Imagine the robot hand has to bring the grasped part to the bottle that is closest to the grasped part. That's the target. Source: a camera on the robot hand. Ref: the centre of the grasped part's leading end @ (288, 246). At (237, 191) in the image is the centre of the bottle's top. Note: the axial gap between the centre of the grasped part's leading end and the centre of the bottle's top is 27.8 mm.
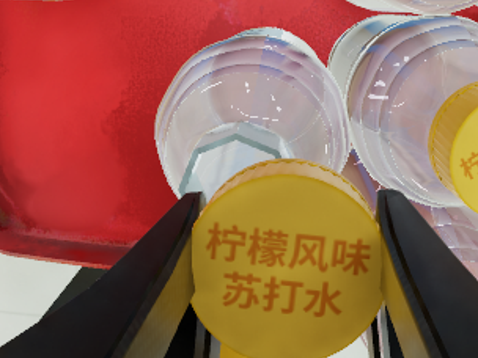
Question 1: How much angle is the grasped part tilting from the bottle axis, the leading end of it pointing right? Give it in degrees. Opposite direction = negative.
2
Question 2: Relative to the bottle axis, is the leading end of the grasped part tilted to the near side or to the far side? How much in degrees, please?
9° to the far side
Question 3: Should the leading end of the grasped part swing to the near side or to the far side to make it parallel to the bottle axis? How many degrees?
9° to the near side
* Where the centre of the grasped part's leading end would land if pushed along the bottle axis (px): (288, 197)
